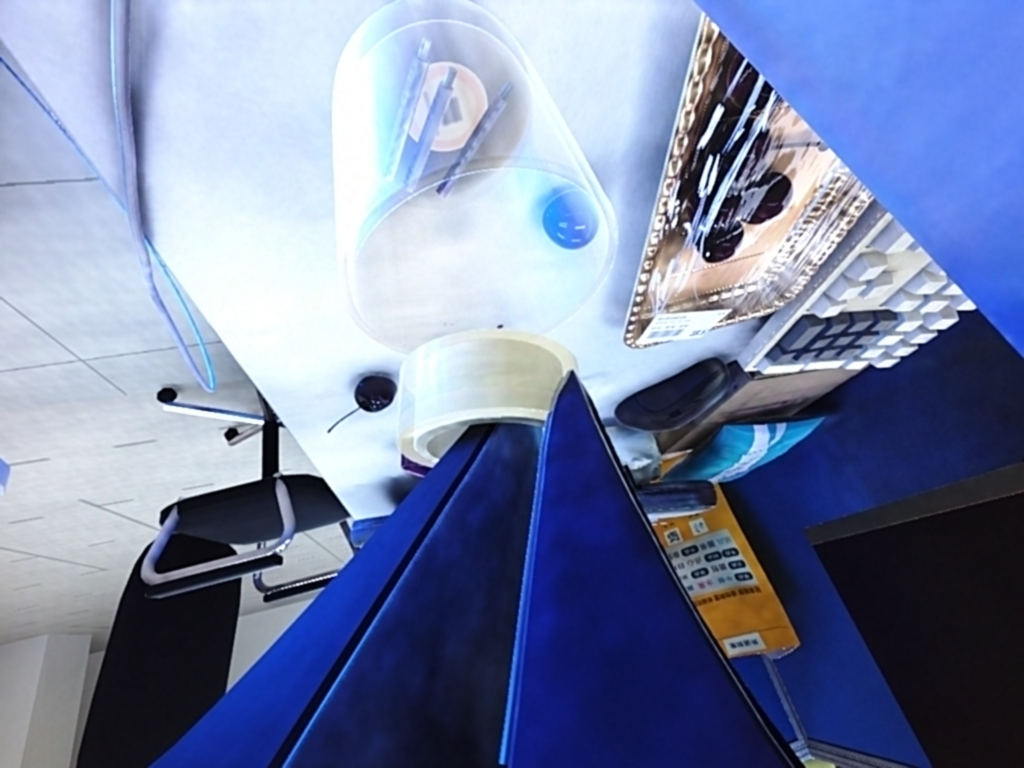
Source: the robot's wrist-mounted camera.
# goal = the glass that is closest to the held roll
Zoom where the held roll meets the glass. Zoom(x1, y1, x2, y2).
zoom(140, 30, 740, 630)
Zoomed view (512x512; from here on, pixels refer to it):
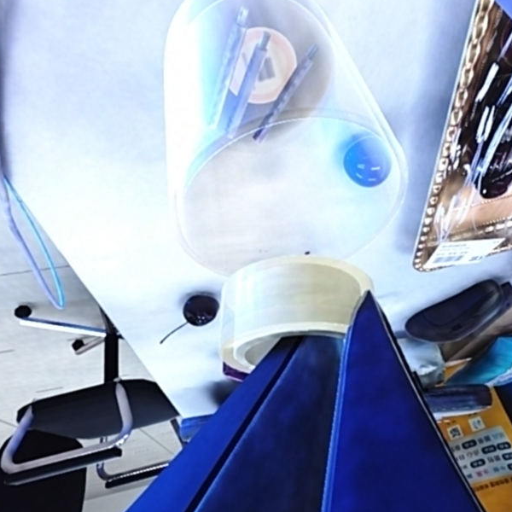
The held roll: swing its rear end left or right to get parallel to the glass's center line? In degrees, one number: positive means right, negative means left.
11
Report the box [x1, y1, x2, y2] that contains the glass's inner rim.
[181, 119, 401, 278]
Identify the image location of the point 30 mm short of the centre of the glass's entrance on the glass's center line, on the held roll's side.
(317,292)
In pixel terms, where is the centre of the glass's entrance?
(295,217)
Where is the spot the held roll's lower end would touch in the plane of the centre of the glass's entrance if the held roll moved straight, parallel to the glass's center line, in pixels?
(274,204)
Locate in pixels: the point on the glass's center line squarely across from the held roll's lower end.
(320,304)
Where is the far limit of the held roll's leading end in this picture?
(308,324)
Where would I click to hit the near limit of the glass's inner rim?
(272,122)
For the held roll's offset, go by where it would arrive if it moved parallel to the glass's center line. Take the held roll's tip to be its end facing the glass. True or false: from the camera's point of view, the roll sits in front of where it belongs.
True
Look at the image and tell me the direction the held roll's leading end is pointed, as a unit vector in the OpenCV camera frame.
[-0.06, -0.90, 0.44]
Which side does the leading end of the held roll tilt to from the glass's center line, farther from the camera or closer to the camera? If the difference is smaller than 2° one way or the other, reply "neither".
neither
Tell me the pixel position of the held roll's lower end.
(299,295)
